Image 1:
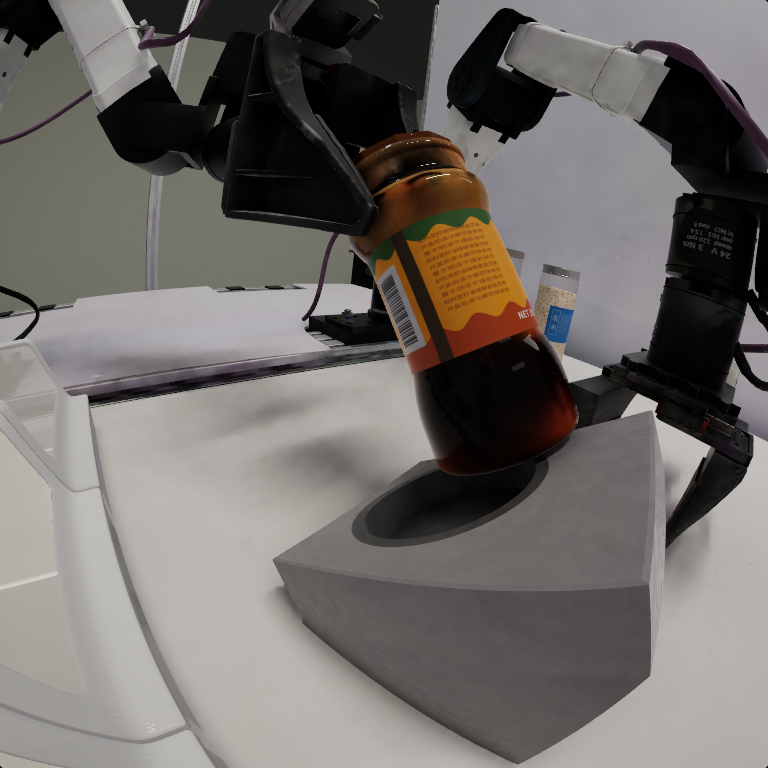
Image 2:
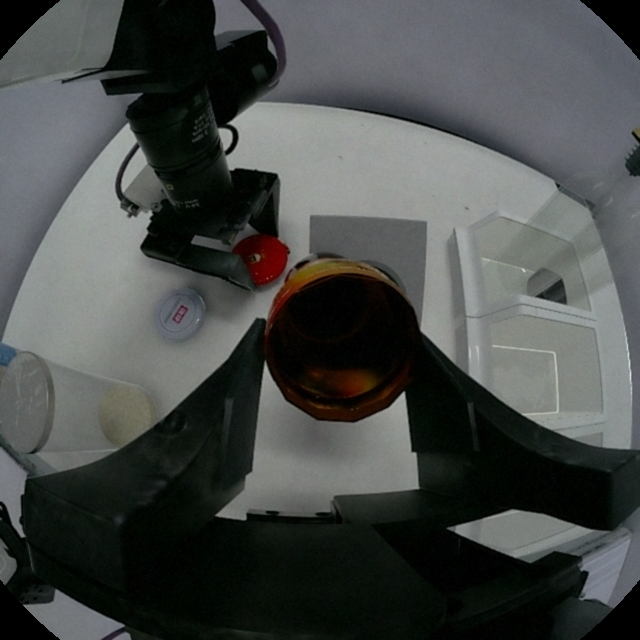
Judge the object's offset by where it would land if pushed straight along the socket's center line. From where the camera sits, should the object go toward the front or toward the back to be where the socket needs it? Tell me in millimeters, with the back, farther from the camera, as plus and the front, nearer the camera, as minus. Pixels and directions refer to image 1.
-24.6 mm

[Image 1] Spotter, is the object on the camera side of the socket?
No

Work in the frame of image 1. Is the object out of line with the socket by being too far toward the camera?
No

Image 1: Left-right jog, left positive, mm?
30.1 mm

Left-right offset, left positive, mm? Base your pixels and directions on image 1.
-30.1 mm

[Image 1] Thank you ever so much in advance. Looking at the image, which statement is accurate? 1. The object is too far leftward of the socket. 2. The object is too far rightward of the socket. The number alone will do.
2
